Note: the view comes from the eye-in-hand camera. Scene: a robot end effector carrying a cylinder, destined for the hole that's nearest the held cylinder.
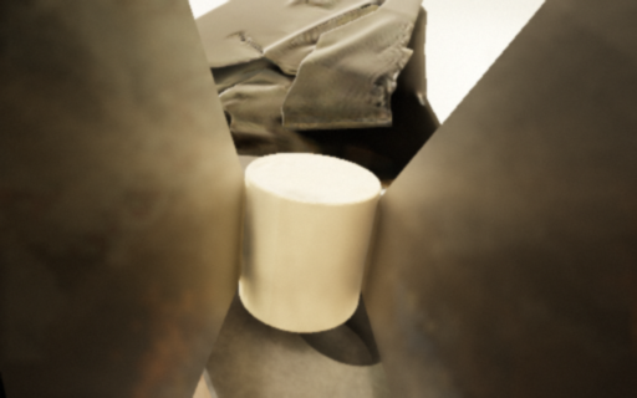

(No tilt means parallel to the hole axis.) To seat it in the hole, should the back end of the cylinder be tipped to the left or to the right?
right
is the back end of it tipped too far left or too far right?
left
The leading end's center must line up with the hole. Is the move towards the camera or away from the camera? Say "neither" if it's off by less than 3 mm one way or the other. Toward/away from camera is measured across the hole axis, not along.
away
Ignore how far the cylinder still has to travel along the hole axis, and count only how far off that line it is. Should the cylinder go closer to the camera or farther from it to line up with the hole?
Farther
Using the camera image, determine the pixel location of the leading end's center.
(299, 291)
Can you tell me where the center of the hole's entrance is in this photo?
(342, 316)
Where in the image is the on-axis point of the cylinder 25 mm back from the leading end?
(311, 194)
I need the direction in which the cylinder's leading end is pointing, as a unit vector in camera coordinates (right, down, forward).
[-0.12, 0.91, 0.40]
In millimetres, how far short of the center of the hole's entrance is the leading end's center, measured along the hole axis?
5.1 mm
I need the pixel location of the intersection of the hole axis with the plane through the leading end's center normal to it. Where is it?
(349, 301)
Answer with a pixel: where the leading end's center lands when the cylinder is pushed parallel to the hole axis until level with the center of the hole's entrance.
(292, 307)
